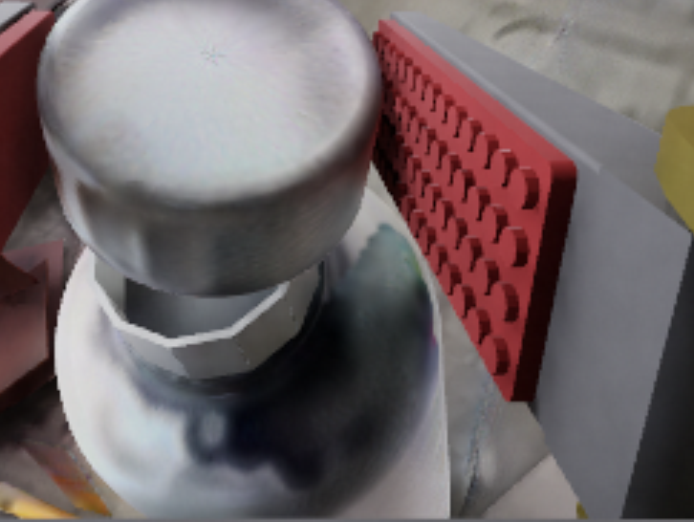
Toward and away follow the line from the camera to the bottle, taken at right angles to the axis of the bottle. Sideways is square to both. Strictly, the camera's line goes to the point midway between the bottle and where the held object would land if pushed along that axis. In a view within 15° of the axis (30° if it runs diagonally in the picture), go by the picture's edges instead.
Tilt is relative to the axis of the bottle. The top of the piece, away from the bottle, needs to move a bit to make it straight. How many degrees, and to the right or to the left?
14° to the left

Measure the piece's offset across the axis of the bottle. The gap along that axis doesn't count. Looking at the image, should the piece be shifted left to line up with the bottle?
Yes

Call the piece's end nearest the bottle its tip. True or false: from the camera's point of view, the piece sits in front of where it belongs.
True
